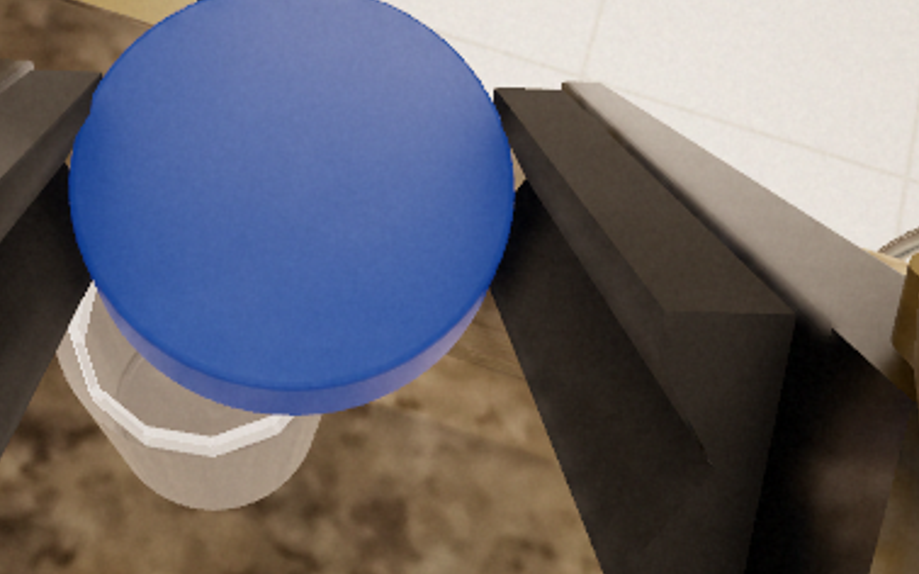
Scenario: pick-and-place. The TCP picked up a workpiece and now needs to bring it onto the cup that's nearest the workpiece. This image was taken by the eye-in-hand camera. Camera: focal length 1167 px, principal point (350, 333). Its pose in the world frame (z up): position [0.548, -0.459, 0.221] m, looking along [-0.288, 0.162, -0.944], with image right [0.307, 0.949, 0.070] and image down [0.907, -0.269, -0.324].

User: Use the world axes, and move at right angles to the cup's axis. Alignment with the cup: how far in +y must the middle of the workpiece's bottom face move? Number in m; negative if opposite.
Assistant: -0.0104

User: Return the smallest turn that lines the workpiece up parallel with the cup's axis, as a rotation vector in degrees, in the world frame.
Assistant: [-2, -1, 0]

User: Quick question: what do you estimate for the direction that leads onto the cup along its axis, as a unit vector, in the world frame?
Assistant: [0.00, 0.00, -1.00]

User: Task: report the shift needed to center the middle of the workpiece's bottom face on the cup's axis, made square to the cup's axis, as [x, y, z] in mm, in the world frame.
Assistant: [-8.7, -10.4, 0.0]

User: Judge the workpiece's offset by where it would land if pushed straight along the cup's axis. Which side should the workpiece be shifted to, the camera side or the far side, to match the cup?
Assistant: The far side, 6.1 mm.
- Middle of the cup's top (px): (202, 316)
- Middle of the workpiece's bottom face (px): (293, 213)
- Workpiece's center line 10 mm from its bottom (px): (293, 174)
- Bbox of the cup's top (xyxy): [71, 198, 332, 443]
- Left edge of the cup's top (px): (69, 323)
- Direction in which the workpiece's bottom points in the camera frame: [-0.05, 0.30, 0.95]
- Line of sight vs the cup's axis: 20 degrees
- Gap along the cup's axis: 0.0490 m
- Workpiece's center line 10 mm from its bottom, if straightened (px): (296, 171)
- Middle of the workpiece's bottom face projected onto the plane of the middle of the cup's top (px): (285, 351)
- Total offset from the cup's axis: 0.0136 m
